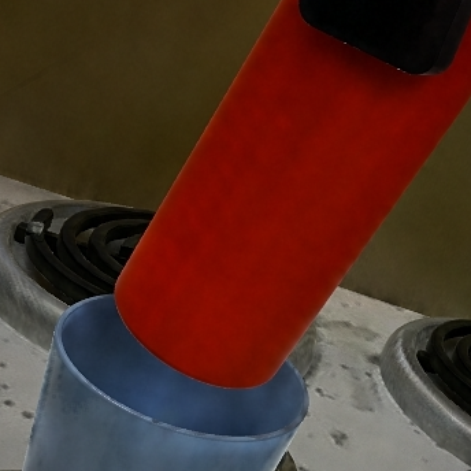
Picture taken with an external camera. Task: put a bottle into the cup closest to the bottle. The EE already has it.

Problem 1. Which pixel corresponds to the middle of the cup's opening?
(187, 361)
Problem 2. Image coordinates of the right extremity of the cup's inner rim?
(304, 402)
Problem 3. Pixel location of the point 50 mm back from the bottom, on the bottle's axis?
(339, 106)
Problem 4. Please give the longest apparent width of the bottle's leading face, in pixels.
183 px
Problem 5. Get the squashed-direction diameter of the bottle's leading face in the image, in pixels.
92 px
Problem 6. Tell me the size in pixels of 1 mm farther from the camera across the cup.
2.5
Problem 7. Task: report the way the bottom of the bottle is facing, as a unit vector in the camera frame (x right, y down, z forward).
[-0.55, 0.76, 0.35]
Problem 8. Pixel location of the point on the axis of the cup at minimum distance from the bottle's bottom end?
(199, 329)
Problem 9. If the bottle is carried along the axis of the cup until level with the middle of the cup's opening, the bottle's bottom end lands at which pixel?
(183, 361)
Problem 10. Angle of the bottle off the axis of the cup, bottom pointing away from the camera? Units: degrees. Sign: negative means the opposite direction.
5
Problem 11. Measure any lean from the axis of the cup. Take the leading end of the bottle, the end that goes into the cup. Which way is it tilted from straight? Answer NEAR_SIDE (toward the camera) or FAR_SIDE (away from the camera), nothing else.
FAR_SIDE
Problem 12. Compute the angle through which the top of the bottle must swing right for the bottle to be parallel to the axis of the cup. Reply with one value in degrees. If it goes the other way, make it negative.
-11
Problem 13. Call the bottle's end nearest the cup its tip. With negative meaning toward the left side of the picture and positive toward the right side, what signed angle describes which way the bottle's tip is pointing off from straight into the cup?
-11°
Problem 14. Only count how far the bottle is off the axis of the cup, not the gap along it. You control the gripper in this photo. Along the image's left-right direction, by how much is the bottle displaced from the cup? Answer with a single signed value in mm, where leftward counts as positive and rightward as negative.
+0.6 mm
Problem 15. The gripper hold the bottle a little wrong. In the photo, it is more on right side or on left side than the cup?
Left side
